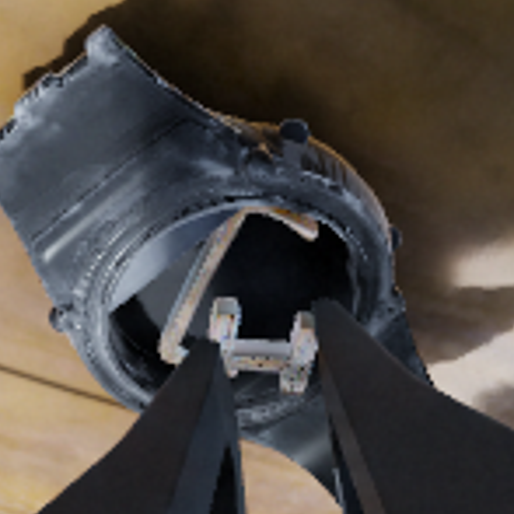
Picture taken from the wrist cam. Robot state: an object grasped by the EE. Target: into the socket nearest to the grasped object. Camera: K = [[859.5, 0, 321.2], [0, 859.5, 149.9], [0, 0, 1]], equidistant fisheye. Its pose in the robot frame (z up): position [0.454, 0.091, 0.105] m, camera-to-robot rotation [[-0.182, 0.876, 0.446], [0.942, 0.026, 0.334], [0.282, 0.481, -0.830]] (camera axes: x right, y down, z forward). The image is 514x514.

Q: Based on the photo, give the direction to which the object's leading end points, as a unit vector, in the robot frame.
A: [-0.03, 0.16, -0.99]
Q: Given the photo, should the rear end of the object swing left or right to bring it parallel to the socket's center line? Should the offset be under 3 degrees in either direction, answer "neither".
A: right
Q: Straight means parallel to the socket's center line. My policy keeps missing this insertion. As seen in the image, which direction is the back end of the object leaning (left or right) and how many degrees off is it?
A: Left, 9 degrees
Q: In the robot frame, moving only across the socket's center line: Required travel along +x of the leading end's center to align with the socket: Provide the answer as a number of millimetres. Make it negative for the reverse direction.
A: +0.4
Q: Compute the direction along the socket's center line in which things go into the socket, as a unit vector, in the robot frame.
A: [0.00, 0.00, -1.00]
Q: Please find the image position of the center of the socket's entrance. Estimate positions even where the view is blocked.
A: (239, 317)
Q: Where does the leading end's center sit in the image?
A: (260, 339)
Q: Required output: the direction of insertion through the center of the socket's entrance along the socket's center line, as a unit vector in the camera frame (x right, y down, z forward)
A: [-0.28, -0.48, 0.83]
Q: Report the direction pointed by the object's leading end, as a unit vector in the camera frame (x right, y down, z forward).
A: [-0.12, -0.50, 0.86]
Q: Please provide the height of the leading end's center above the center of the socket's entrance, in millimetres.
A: 5.3 mm
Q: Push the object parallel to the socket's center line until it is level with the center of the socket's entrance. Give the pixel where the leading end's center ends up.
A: (251, 314)
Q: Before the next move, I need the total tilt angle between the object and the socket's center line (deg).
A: 10 degrees
